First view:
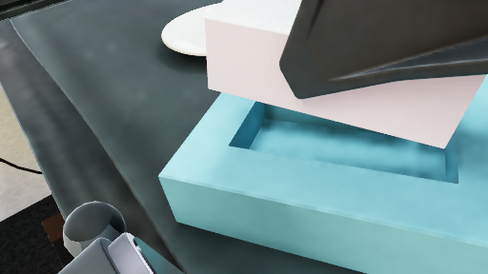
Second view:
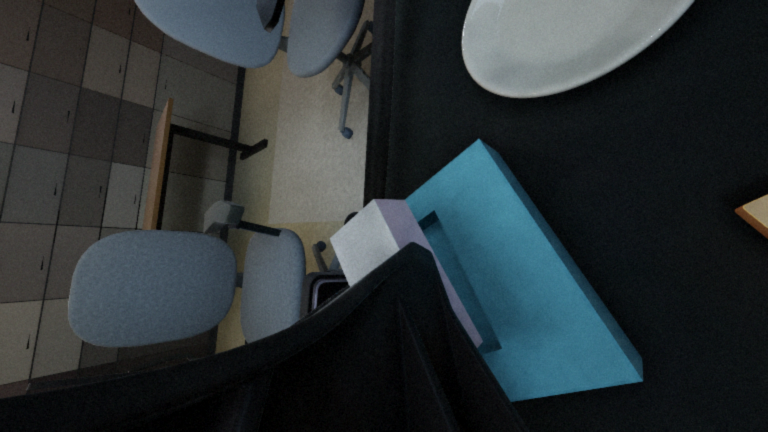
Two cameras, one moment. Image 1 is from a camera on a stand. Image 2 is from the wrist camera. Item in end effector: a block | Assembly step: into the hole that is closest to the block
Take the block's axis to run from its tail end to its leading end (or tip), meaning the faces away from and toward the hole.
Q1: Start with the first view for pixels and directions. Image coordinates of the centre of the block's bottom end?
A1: (328, 85)
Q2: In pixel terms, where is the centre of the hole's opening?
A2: (340, 127)
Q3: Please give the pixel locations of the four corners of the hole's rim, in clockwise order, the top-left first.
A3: (262, 90), (454, 109), (458, 184), (227, 145)
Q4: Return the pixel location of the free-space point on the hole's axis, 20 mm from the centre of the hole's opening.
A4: (342, 78)
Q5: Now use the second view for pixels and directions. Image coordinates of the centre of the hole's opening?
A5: (436, 285)
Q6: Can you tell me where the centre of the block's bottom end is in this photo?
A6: (413, 279)
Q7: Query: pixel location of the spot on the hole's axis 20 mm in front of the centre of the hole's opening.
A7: (412, 288)
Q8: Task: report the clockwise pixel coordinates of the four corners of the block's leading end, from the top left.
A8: (362, 234), (405, 199), (483, 341), (421, 360)
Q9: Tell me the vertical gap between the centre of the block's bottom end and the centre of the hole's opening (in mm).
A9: 16.8
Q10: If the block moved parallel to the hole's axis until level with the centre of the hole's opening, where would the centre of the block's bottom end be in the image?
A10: (432, 277)
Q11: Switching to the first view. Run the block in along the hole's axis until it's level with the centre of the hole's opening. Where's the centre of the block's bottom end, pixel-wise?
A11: (327, 126)
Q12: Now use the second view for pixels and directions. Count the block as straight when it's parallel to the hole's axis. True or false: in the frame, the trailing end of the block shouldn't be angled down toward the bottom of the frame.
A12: True
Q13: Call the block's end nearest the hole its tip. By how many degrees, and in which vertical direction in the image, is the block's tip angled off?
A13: 9° up
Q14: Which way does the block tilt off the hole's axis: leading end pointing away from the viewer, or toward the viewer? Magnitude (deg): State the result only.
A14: 3 degrees away
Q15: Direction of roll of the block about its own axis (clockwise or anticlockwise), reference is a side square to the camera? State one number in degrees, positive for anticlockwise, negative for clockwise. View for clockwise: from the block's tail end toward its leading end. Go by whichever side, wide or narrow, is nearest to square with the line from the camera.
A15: 6
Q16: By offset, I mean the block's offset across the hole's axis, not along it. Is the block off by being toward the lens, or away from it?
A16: Away from the lens, 1.3 mm.
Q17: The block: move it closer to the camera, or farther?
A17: Closer
